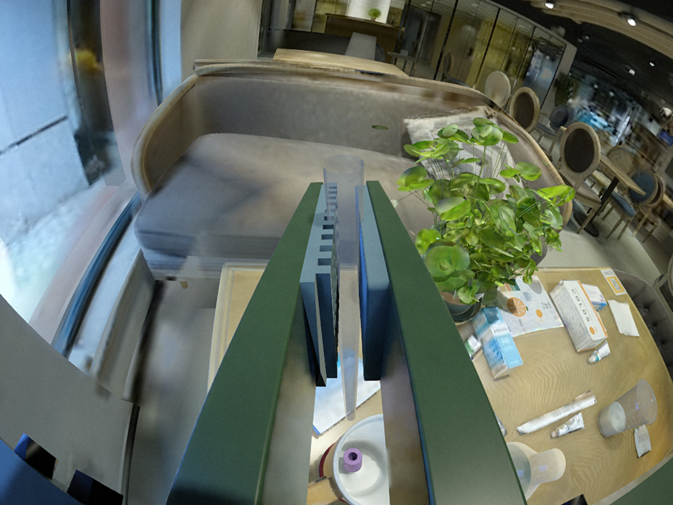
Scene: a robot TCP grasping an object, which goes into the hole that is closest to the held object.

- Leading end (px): [350, 416]
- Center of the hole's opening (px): [352, 456]
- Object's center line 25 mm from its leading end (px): [350, 408]
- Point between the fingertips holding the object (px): [345, 222]
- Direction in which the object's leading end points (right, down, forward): [0.05, 0.69, 0.72]
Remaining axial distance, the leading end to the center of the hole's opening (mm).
Can't tell exactly at this size: roughly 90 to 124 mm. A closer look would help.
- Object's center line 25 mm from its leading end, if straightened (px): [349, 401]
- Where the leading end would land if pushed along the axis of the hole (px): [352, 456]
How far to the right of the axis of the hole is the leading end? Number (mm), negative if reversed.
0.2
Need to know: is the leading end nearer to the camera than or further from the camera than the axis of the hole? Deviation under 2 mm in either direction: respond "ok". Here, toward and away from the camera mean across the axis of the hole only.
ok
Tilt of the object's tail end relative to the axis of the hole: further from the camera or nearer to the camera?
Nearer
